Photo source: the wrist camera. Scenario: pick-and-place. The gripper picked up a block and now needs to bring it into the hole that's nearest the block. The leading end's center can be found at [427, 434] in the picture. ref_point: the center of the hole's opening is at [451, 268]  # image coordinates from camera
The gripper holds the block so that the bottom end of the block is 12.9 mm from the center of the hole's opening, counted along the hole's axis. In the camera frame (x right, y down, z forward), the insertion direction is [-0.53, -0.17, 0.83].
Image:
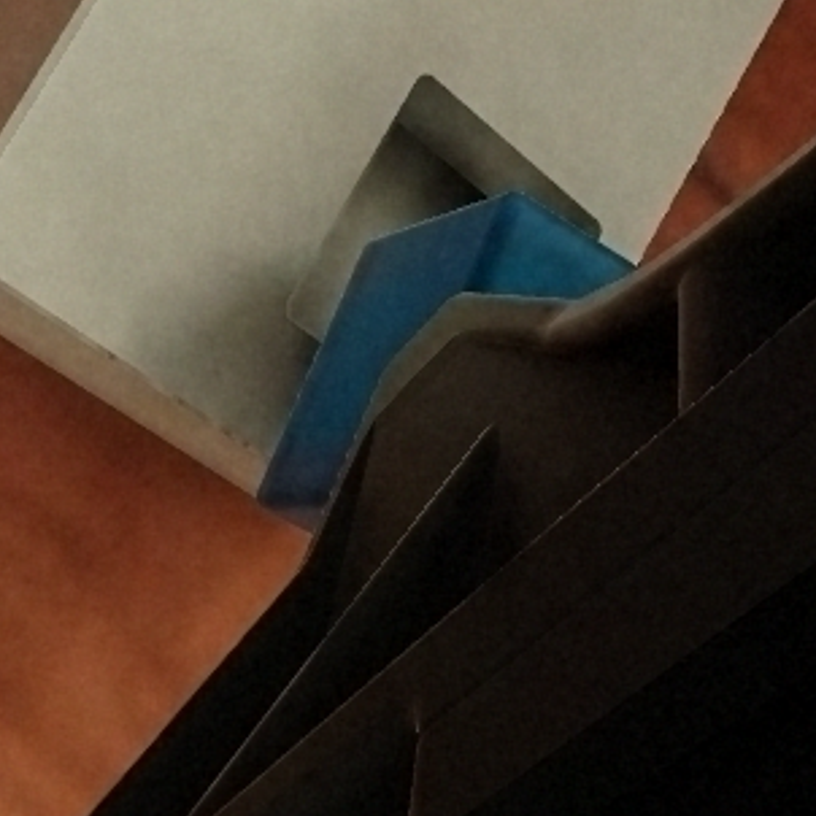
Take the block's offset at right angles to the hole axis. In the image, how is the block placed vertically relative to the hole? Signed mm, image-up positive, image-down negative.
-18.4 mm

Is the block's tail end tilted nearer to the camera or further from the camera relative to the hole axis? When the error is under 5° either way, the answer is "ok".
nearer

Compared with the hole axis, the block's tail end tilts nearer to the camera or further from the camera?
nearer

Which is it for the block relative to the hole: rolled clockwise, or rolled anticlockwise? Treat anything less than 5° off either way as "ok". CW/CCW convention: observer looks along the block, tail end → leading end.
ok

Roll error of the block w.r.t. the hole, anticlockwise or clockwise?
anticlockwise

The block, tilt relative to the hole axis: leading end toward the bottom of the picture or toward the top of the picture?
down

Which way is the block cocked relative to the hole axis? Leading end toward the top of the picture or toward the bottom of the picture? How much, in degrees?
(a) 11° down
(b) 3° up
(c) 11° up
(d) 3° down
a

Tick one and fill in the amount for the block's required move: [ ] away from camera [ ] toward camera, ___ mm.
Away from camera, 7.6 mm

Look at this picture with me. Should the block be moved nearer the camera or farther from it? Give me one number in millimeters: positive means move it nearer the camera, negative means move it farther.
-7.6 mm

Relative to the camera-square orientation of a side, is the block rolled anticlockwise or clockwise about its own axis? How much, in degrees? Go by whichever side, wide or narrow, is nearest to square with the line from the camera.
clockwise, 32°
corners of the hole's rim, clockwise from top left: [423, 67], [606, 227], [478, 456], [280, 313]
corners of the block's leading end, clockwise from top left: [362, 236], [590, 372], [489, 627], [246, 504]
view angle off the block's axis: 28°
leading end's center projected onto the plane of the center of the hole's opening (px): [365, 417]
